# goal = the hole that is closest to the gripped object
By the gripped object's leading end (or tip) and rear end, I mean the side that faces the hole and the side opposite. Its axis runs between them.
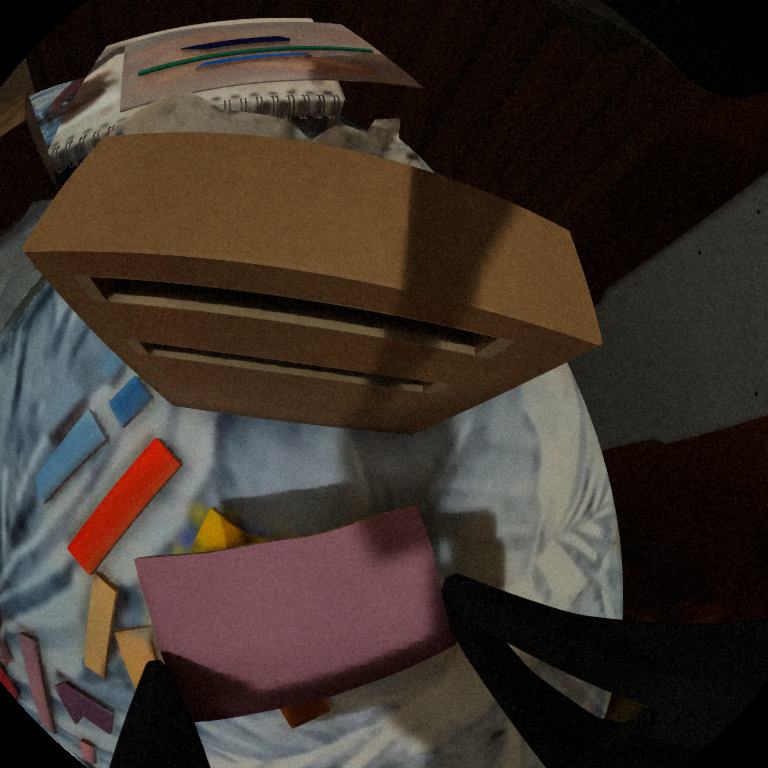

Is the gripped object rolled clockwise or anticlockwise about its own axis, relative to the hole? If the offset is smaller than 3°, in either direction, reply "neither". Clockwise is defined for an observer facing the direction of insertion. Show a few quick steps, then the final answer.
Across its leading end, its midline runs from (136, 557) to (413, 503)
Matched to the hole, that would run from (141, 555) to (420, 503)
So it's rolled about 6° clockwise
Answer: clockwise
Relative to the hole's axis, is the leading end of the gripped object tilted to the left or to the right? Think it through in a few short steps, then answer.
Leading end at (280, 537)
30 mm back along its center line: (316, 653)
If it were straight, that would be at (279, 655)
The difference has a component of 36.0 px to the right
At about 4.31 px/mm, that's 36.0 / 4.31 = 8.4 mm
Its rear end leans asin(8.4 / 30) = 16° that way, so its leading end points to the left
Answer: left
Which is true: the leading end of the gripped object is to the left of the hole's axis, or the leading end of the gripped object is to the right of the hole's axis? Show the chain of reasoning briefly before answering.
Leading end at (280, 537), hole at (284, 367)
Gap along the axis ≈ 39.5 mm
Pushed straight in, it lands at (296, 369)
Its miss has a component of 11.5 px to the right
Scale that way ≈ 4.1 px/mm
Offset = 11.5 / 4.1 = 2.8 mm
Answer: right
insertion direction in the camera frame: [0.04, -0.95, 0.32]
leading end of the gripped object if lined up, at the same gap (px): (268, 536)
